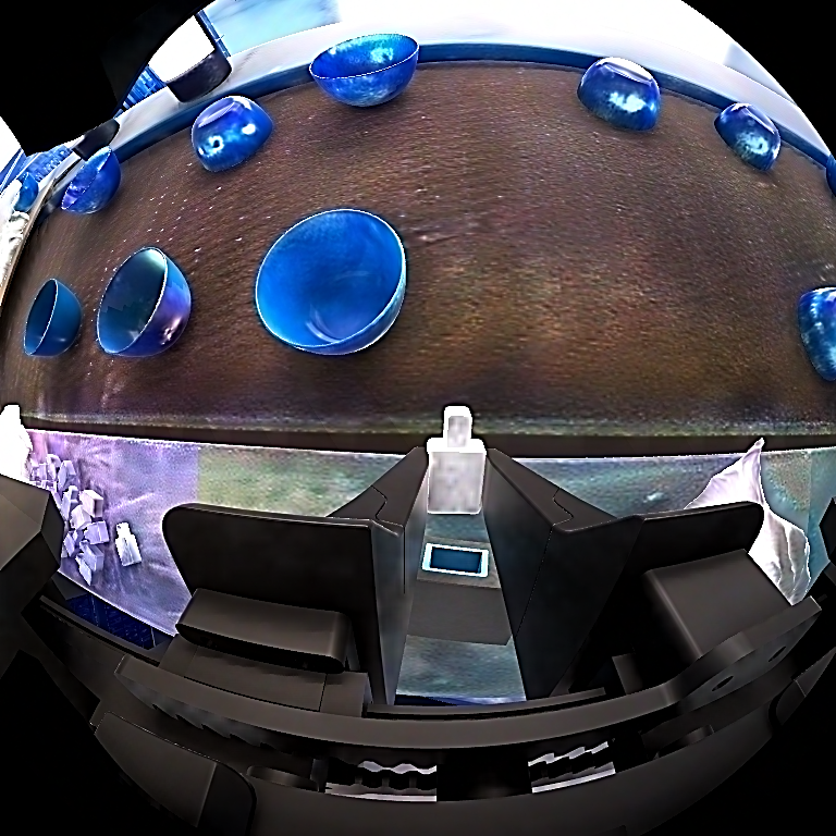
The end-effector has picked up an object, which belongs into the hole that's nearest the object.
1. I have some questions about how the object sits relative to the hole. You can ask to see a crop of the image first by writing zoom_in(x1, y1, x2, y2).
zoom_in(310, 390, 560, 640)
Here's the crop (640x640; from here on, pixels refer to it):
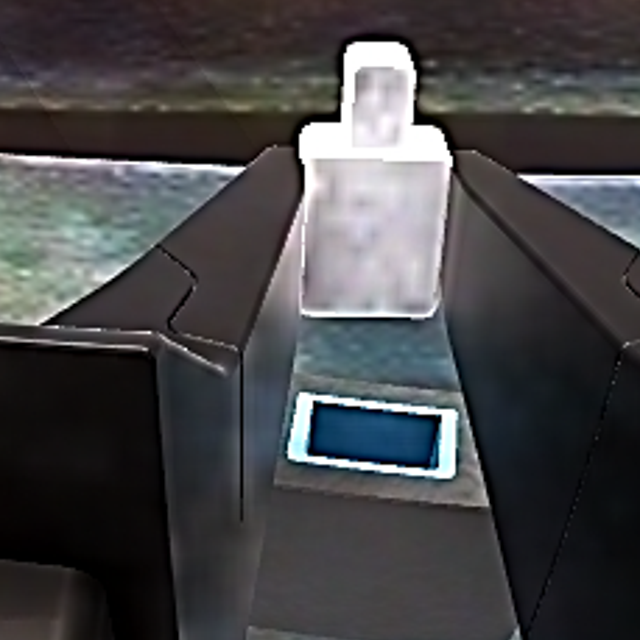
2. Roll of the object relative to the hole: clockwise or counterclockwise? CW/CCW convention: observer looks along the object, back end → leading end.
counterclockwise
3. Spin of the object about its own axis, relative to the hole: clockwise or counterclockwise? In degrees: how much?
7° counterclockwise
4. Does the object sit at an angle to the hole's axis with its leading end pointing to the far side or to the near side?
near side
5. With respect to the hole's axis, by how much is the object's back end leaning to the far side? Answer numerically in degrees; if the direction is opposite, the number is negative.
11
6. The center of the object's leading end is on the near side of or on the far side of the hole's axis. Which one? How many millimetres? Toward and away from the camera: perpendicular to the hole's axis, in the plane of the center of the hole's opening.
3.0 mm to the far side
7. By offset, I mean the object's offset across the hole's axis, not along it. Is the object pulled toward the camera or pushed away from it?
pushed
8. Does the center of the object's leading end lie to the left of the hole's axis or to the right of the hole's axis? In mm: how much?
3.8 mm left
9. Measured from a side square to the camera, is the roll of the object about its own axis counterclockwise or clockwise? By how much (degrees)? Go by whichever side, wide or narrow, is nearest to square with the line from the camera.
5° counterclockwise
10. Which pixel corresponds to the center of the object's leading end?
[364, 300]
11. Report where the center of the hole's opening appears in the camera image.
[374, 435]
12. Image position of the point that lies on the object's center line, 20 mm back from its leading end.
[374, 151]
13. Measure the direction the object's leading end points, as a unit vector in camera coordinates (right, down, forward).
[-0.02, 0.95, 0.30]
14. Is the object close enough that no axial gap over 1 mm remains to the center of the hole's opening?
no
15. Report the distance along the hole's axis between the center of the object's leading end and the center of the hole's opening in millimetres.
22.2 mm
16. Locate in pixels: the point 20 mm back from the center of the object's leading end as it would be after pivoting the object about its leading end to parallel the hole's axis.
[380, 168]
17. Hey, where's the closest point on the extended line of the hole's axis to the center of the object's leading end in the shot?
[393, 320]
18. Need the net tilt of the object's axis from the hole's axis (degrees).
11
